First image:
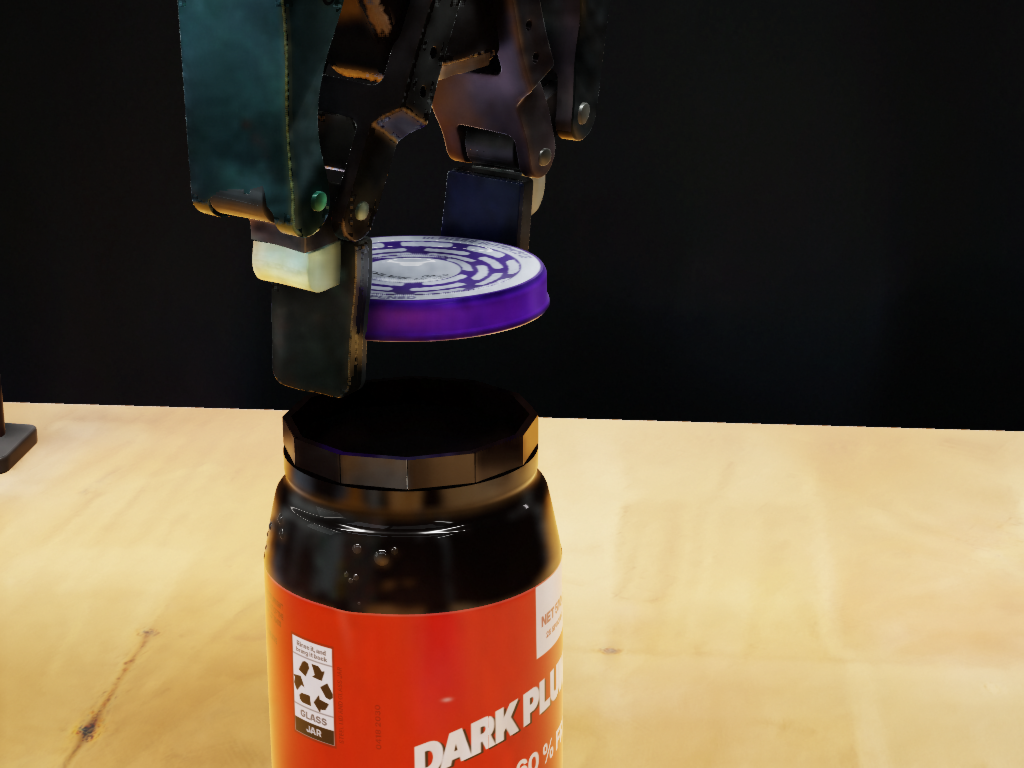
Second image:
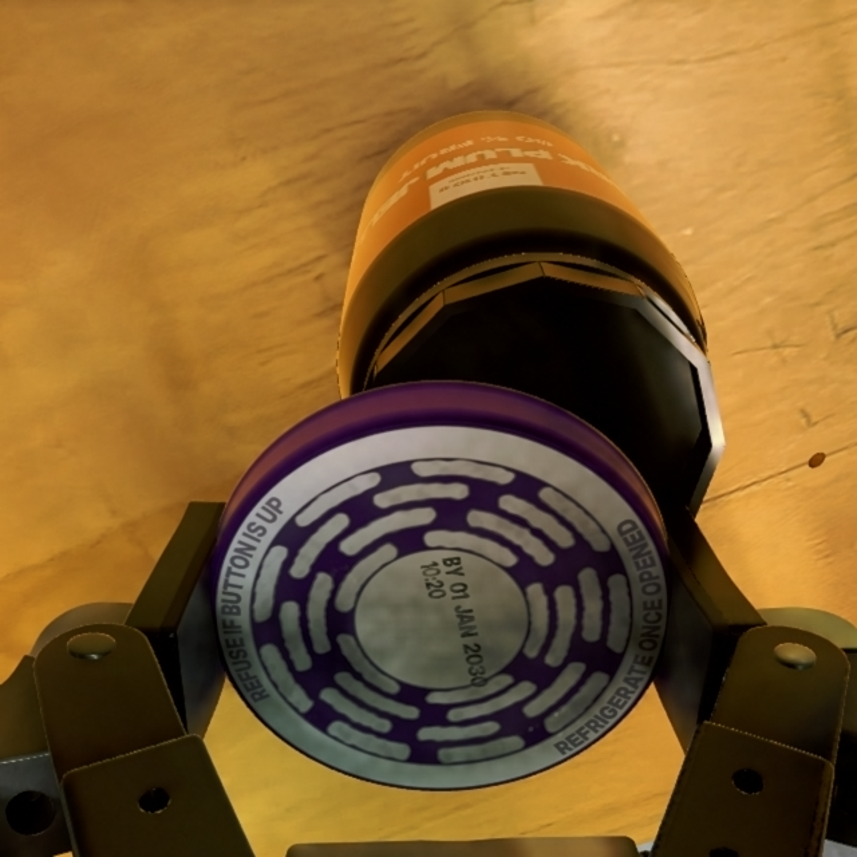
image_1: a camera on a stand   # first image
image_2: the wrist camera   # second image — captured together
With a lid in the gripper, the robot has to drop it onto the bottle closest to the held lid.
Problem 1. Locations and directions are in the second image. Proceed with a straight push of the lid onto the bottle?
Not yet. Shift the lid 17.9 mm to the right and 8.3 mm toward the viewer. Then slide it straight on.

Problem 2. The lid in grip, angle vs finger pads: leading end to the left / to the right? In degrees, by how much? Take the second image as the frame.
Right, 0.5 degrees

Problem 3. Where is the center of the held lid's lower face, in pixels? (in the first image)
(411, 303)

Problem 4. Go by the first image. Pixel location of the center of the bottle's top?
(411, 414)

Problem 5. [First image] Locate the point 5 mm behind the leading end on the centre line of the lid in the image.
(410, 283)

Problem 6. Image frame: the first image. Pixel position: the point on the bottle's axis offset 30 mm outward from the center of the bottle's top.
(409, 291)

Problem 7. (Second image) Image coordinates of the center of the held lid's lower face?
(440, 585)

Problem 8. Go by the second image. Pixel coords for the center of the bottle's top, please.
(540, 452)

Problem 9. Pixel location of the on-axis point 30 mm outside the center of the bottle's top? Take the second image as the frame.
(565, 557)

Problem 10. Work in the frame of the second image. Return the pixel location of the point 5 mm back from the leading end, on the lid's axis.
(441, 606)

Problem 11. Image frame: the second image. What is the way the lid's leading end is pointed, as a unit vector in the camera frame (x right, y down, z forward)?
[0.00, -0.45, 0.89]

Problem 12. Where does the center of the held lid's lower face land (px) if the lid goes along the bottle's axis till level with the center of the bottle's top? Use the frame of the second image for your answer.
(438, 508)

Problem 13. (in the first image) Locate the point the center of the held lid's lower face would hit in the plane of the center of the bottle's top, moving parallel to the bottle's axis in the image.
(412, 388)
